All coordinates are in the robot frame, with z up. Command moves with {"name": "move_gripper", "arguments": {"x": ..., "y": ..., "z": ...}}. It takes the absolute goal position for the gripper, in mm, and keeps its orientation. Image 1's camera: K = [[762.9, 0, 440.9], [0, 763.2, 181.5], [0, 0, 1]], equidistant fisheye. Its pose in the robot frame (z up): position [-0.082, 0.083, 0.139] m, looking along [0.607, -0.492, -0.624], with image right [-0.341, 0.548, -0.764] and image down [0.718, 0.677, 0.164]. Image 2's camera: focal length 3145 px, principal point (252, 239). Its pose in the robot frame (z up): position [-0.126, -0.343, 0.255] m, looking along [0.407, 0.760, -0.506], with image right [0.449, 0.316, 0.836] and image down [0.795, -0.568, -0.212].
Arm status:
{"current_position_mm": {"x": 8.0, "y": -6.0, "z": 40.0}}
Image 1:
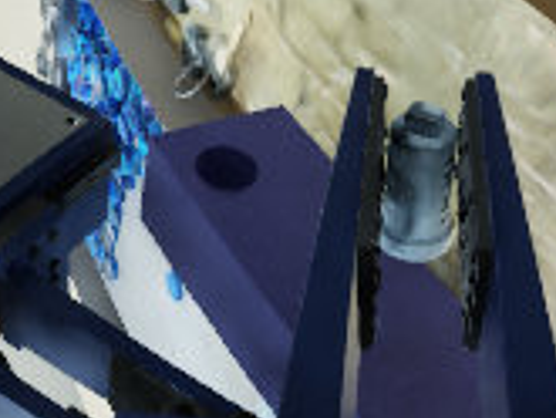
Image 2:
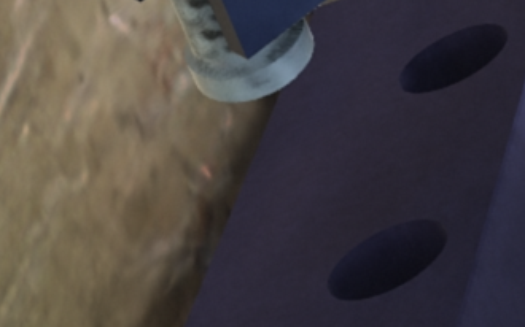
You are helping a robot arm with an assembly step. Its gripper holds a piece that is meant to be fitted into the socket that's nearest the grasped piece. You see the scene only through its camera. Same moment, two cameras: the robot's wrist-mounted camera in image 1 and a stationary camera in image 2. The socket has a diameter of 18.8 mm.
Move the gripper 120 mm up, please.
{"name": "move_gripper", "arguments": {"x": 8.0, "y": -6.0, "z": 160.0}}
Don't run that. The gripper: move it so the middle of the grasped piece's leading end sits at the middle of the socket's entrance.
{"name": "move_gripper", "arguments": {"x": 41.1, "y": -10.5, "z": 46.2}}
